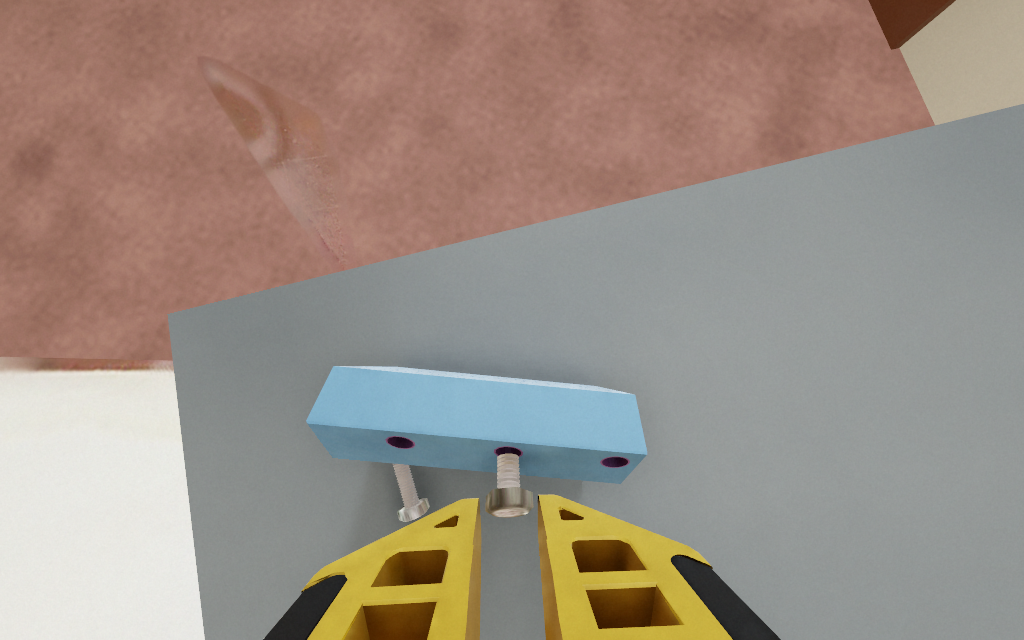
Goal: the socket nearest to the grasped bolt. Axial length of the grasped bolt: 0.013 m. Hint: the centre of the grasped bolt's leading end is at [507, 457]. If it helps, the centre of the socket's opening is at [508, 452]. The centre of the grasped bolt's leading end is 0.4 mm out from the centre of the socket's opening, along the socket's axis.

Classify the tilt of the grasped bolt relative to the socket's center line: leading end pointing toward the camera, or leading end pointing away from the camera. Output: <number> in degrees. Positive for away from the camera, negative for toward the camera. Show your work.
Leading end at [507, 457]
10 mm back along its center line: [509, 498]
If it were straight, that would be at [505, 498]
The difference has a component of 0.1 px away from the camera
At about 1.28 px/mm, that's 0.1 / 1.28 = 0.1 mm
Its rear end leans asin(0.1 / 10) = 1° that way, so its leading end points toward the camera
Answer: -1

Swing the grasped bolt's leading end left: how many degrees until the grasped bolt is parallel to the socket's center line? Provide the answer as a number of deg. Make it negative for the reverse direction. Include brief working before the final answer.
Leading end at [507, 457]
10 mm back along its center line: [509, 498]
If it were straight, that would be at [505, 498]
The difference has a component of 3.8 px right
At about 4.08 px/mm, that's 3.8 / 4.08 = 0.9 mm
Its rear end leans asin(0.9 / 10) = 5° that way, so its leading end points left
Answer: -5

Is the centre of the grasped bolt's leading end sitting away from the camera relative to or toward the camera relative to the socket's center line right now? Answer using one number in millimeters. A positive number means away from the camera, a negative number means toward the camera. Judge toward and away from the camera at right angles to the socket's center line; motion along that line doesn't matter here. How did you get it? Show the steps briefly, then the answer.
Leading end at [507, 457], socket at [508, 452]
Gap along the axis ≈ 0.4 mm
Pushed straight in, it lands at [508, 456]
Its miss has a component of 3.8 px away from the camera
Scale that way ≈ 1.55 px/mm
Offset = 3.8 / 1.55 = 2.5 mm
Answer: 2.5
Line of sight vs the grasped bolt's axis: 69°
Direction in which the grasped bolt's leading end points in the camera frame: [-0.03, -0.73, 0.68]
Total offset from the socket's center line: 2.5 mm
